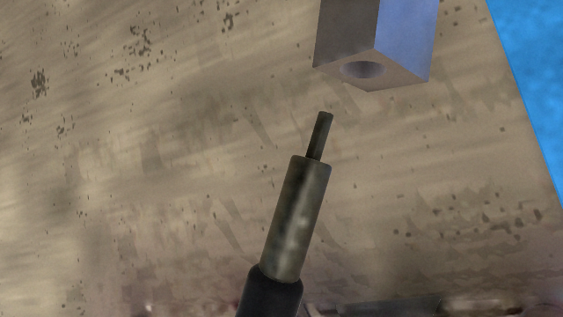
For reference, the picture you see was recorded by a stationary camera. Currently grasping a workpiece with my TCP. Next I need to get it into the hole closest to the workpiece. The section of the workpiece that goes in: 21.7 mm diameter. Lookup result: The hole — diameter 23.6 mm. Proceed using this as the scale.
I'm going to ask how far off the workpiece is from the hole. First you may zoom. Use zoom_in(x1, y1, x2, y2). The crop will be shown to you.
zoom_in(150, 0, 460, 310)
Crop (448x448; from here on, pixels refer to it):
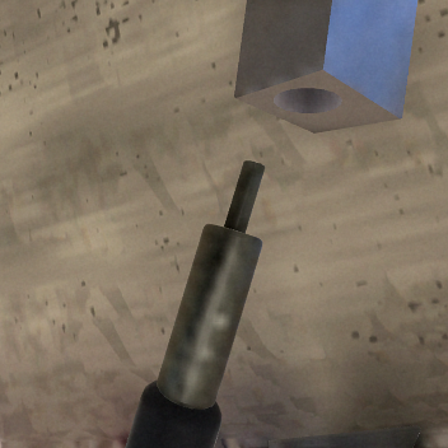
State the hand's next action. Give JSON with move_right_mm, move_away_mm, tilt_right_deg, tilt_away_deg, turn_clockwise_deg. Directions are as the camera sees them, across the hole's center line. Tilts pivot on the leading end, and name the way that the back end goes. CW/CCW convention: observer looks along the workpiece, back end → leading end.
{"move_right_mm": 15.4, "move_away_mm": 4.9, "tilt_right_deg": 9, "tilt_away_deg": 3, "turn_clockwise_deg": 0}
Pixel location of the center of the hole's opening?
x=306, y=101
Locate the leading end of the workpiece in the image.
x=254, y=164
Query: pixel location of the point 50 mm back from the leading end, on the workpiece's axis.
x=214, y=297
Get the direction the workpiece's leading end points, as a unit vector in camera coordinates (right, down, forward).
[0.29, -0.96, 0.02]
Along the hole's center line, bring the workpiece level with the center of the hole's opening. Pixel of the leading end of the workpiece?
x=263, y=94
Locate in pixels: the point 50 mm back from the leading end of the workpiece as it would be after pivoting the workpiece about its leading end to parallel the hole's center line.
x=236, y=302
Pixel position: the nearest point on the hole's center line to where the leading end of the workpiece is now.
x=297, y=170
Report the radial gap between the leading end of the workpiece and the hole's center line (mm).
16 mm
